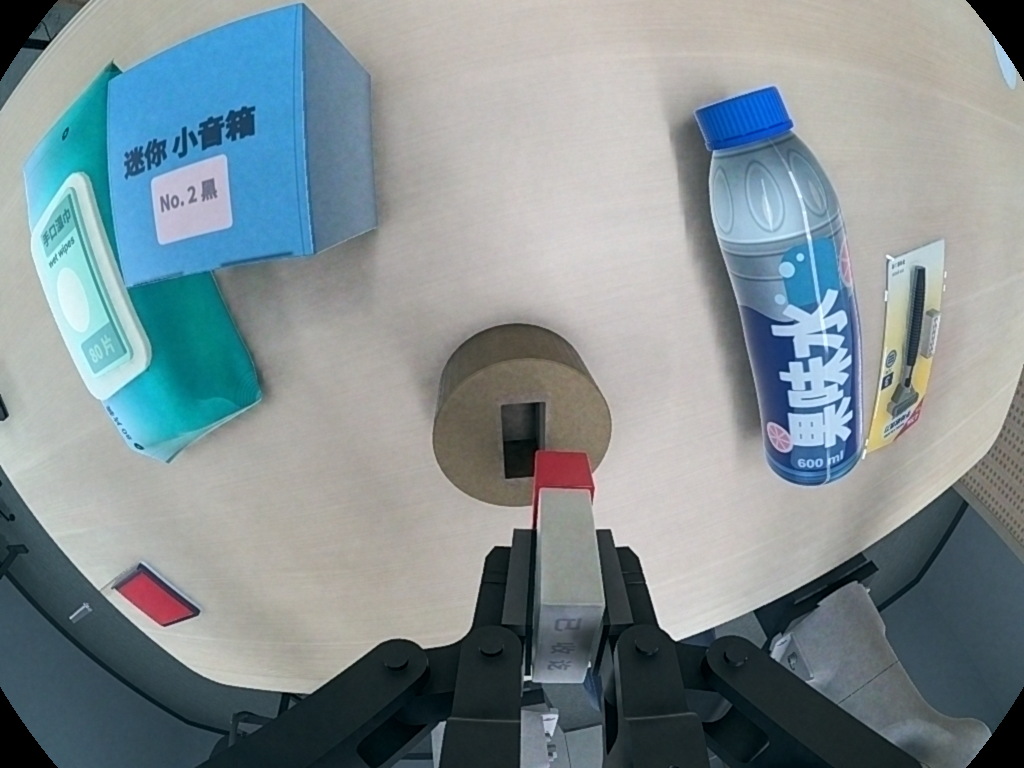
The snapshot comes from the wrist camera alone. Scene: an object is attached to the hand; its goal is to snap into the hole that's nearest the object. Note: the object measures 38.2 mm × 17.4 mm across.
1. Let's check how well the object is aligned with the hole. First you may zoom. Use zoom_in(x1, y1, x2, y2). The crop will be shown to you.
zoom_in(350, 230, 840, 720)
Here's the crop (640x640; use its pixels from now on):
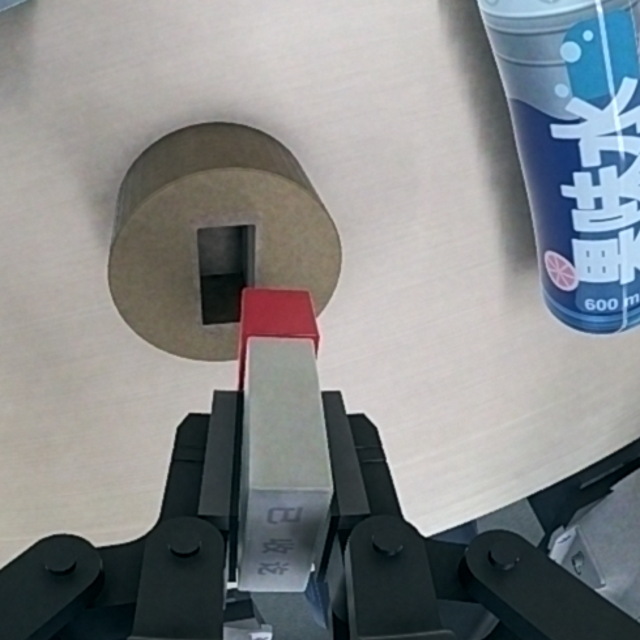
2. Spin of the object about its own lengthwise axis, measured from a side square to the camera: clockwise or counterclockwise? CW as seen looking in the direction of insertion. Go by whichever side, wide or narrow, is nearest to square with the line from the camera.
clockwise
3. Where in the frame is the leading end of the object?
(271, 350)
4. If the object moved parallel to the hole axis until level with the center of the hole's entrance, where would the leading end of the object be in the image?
(251, 275)
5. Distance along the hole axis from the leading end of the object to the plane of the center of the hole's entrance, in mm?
35.5 mm
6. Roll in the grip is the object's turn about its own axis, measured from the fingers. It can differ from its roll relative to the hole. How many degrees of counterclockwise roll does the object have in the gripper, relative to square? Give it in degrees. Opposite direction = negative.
-2
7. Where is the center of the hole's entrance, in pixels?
(227, 277)
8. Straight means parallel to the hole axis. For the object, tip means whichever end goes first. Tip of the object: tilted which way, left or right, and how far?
6° to the right
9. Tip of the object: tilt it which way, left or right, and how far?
6° to the left
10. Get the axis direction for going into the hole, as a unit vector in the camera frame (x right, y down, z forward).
[-0.09, -0.46, 0.88]
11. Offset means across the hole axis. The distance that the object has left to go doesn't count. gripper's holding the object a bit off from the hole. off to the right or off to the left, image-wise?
to the right
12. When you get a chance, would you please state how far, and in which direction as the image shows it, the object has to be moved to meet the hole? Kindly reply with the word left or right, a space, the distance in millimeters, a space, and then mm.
left 7.6 mm
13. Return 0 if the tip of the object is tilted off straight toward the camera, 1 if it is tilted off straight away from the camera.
1
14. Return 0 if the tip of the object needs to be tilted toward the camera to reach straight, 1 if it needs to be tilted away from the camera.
0
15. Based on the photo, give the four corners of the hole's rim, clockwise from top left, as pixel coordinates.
(196, 228), (255, 223), (254, 320), (202, 325)
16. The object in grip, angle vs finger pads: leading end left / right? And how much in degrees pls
0 degrees
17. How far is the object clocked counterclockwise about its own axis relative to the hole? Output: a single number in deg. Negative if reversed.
-4
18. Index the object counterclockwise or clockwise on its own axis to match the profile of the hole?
counterclockwise
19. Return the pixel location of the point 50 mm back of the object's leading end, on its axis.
(278, 488)
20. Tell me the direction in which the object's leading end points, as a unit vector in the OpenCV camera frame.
[0.06, -0.30, 0.95]
